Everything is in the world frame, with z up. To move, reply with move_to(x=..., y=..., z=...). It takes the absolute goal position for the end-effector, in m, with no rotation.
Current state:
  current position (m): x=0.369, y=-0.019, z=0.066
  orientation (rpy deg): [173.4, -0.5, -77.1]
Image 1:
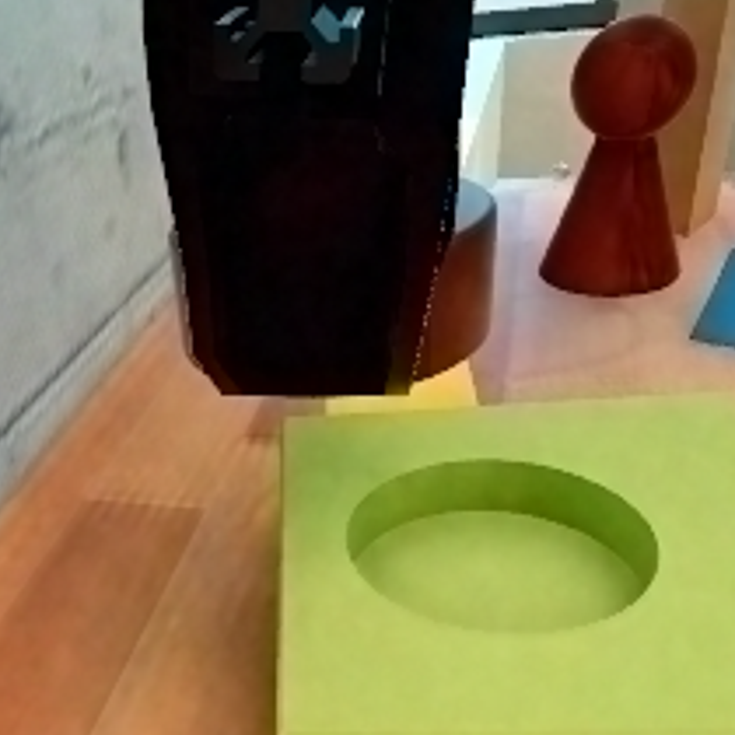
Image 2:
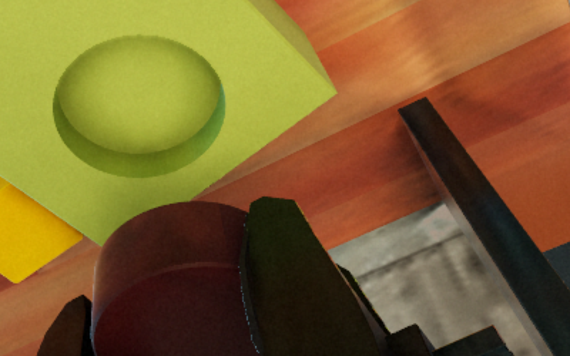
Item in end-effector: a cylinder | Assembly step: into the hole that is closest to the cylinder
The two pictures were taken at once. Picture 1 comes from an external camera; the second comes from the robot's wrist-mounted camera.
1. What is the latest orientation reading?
[173.4, -0.5, -77.1]
